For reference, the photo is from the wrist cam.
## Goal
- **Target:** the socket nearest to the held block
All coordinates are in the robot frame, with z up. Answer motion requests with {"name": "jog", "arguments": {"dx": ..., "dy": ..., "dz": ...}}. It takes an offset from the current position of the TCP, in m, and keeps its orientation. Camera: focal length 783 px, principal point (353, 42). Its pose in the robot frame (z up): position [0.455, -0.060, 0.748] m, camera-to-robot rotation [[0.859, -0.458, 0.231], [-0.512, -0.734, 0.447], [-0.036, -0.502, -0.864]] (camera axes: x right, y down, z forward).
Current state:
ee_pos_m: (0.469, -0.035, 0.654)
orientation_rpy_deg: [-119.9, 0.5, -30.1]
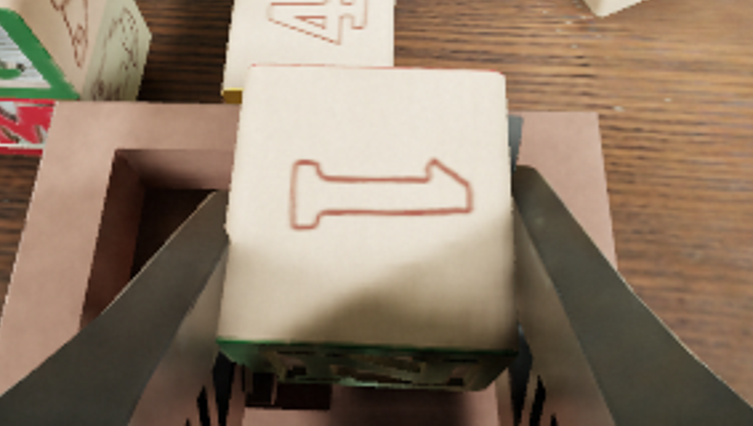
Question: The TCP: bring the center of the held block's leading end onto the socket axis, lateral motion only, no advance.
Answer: {"name": "jog", "arguments": {"dx": -0.019, "dy": 0.012, "dz": 0.000}}
